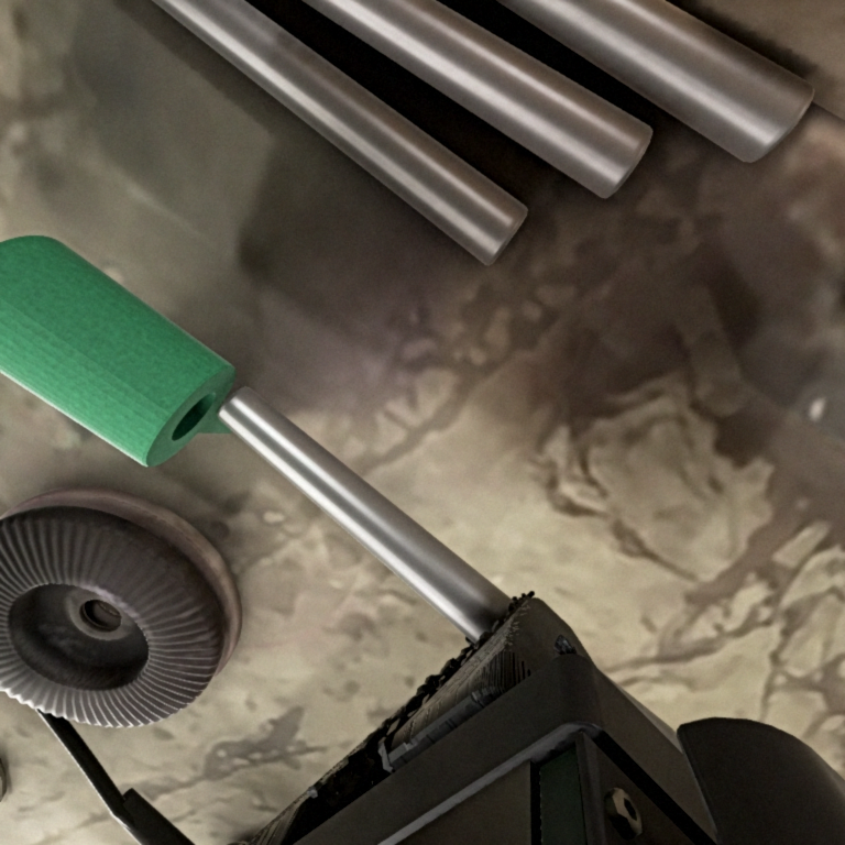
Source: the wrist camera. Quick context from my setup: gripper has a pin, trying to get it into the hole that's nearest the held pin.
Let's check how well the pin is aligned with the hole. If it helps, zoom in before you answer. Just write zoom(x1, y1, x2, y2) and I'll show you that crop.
zoom(120, 240, 380, 500)
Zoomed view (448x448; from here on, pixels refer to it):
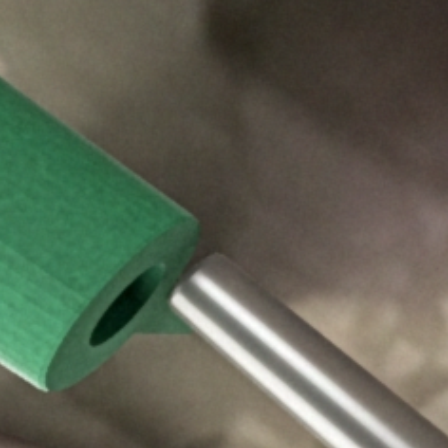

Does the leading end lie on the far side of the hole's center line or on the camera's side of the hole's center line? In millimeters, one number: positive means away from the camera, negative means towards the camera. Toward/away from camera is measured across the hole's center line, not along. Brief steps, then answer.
Leading end at [192, 277], hole at [128, 304]
Gap along the axis ≈ 3.3 mm
Pushed straight in, it lands at [172, 263]
Its miss has a component of 6.2 px away from the camera
Scale that way ≈ 1.79 px/mm
Offset = 6.2 / 1.79 = 3.5 mm
So: 3.5

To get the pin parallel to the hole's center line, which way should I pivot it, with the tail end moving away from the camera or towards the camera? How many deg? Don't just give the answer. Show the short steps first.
If it were straight, the pin would be seen about 79° from end-on
It's seen about 77° from end-on
Its tail end leans 79 - 77 = 2° towards the camera, so its leading end points away from the camera
So: Away, 2°

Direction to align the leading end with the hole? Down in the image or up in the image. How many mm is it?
Down, 7.9 mm

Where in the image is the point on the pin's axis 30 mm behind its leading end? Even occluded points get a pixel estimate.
[354, 413]

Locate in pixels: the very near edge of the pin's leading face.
[185, 270]

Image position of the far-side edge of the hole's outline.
[139, 310]

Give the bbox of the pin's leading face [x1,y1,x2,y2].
[164, 250, 219, 304]

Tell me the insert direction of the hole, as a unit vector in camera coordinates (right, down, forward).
[-0.78, -0.60, -0.16]

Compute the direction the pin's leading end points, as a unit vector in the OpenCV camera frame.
[-0.74, -0.66, -0.11]

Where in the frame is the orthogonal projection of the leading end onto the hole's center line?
[150, 319]

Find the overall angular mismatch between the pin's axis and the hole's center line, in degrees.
5°
